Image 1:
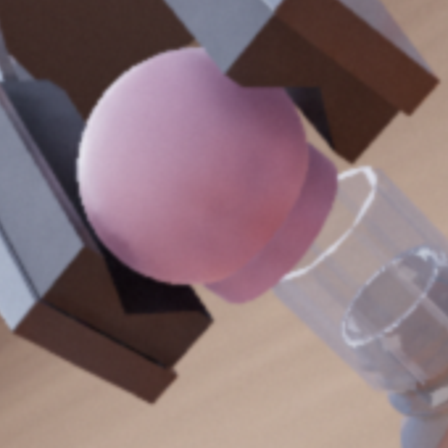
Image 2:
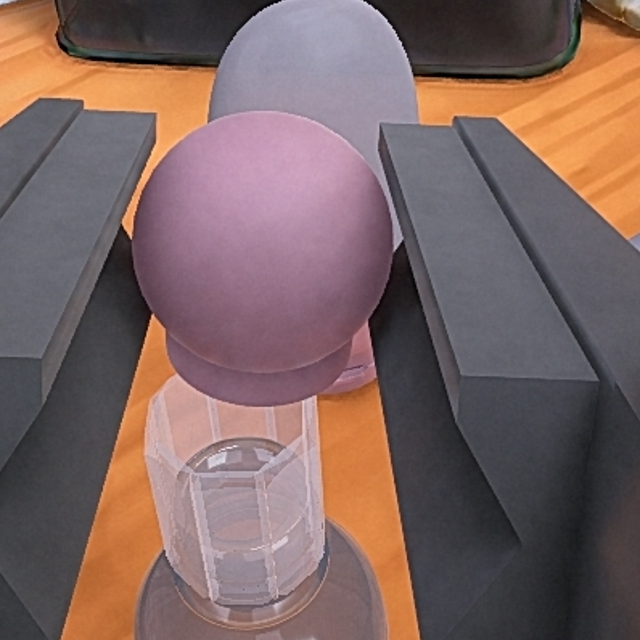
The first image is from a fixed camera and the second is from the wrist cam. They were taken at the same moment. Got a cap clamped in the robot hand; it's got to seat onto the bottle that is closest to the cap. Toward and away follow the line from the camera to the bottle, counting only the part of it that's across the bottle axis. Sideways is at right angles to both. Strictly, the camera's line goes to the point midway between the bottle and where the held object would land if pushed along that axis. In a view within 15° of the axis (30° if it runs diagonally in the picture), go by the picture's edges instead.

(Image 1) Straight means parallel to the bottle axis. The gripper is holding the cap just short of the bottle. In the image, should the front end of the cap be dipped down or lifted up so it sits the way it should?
down

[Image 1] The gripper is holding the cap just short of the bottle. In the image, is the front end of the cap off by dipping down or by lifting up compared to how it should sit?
up

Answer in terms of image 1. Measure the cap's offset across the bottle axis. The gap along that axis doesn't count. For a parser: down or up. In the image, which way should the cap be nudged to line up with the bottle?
up

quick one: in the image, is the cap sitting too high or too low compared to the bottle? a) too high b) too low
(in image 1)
b

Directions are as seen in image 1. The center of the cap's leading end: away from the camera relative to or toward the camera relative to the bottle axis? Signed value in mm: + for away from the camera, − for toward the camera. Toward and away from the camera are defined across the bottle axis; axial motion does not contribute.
-5

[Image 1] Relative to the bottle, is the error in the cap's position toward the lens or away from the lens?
Toward the lens
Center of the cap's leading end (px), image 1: (277, 231)
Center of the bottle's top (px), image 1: (319, 224)
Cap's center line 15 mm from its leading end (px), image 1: (179, 158)
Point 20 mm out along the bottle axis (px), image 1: (202, 108)
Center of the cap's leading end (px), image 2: (258, 342)
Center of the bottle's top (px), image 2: (230, 412)
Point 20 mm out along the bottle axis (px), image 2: (209, 267)
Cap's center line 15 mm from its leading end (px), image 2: (263, 224)
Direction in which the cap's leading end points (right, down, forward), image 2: [-0.05, 0.84, 0.54]
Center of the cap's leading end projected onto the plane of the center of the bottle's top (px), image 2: (262, 374)
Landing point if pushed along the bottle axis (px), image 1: (306, 259)

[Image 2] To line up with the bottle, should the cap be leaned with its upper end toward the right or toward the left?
Its upper end should be leaned toward the left.

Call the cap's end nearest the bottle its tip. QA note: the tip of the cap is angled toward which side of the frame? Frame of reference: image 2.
Left
